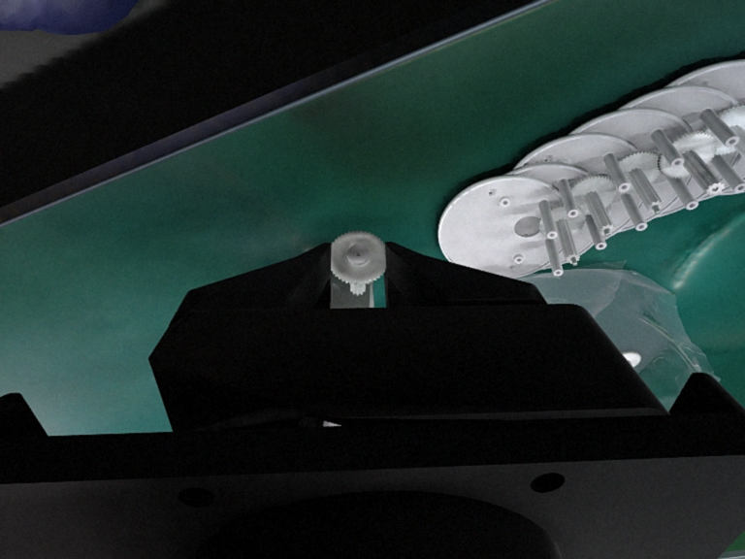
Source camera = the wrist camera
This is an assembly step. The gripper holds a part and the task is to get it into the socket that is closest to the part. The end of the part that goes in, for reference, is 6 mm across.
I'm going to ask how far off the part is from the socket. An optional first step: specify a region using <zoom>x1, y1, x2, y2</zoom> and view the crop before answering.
<zoom>290, 210, 430, 350</zoom>
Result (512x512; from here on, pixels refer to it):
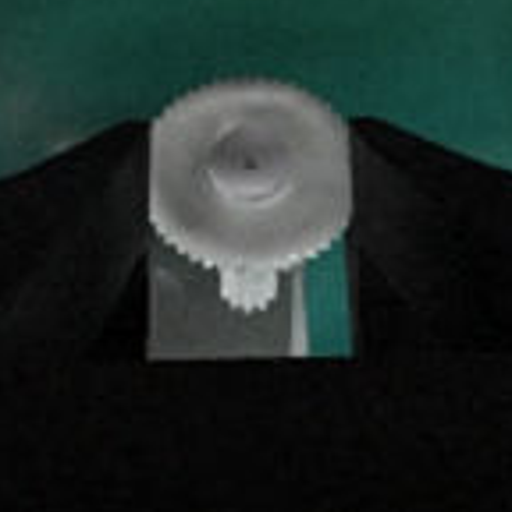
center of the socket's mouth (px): [151, 297]
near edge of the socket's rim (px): [158, 327]
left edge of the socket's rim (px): [117, 305]
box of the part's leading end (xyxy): [221, 264, 275, 313]
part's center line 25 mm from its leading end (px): [250, 173]
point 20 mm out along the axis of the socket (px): [126, 219]
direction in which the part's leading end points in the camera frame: [-0.04, 0.46, 0.89]
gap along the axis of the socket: 17.0 mm
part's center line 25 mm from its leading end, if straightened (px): [227, 173]
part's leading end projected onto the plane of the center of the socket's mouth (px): [259, 350]

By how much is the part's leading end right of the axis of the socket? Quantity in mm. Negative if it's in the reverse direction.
+11.0

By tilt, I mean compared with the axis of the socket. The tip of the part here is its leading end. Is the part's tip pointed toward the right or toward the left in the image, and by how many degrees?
Toward the left, 5°

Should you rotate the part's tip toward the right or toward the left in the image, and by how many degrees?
Toward the right, 5°

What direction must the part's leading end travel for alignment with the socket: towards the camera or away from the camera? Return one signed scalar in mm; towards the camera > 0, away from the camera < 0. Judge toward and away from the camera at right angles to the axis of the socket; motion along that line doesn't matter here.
-10.4

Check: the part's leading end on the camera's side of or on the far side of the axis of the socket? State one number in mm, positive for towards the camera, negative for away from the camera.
+10.4
